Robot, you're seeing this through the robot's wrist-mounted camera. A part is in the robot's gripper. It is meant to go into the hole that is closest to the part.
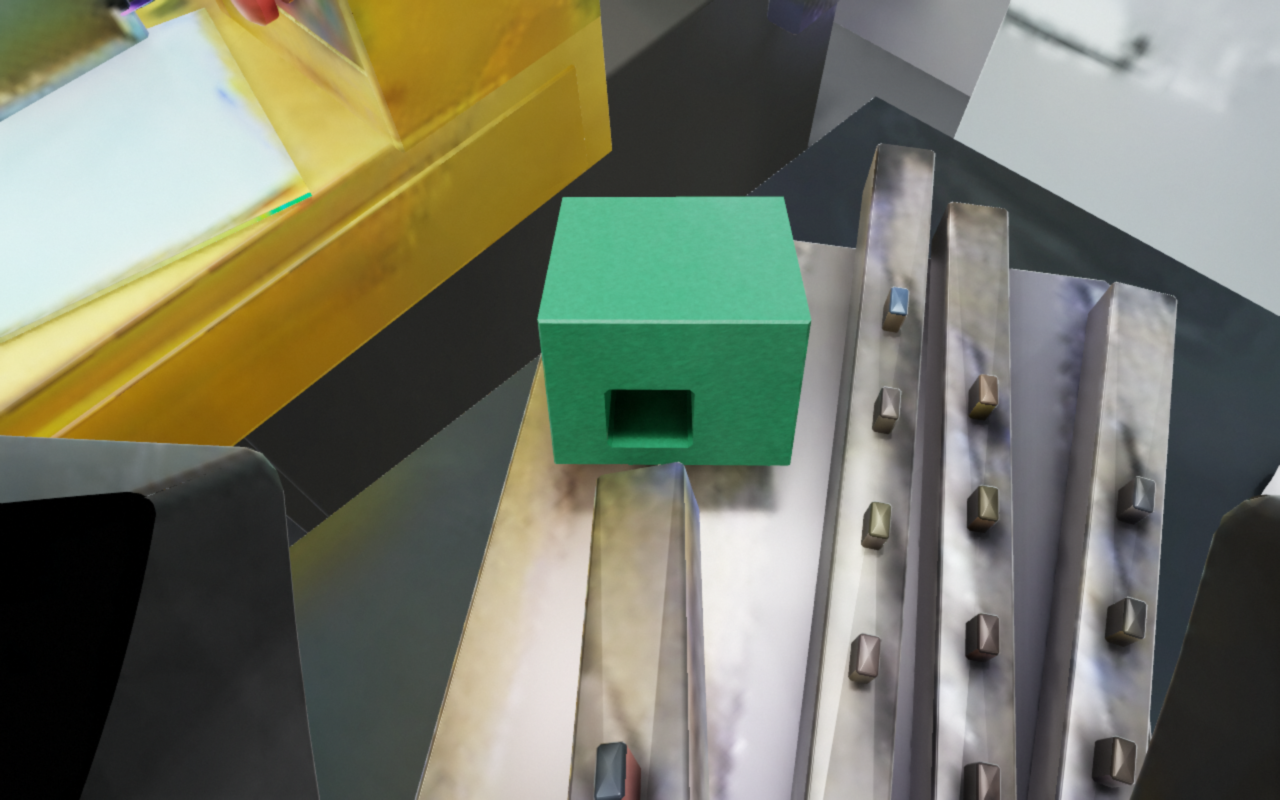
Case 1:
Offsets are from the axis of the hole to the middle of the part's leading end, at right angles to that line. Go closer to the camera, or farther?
Closer.
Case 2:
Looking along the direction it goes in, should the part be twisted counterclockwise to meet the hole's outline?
No.
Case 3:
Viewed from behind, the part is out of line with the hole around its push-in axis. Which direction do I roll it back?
Clockwise
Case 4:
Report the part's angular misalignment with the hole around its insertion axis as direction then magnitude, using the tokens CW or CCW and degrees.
CCW 15
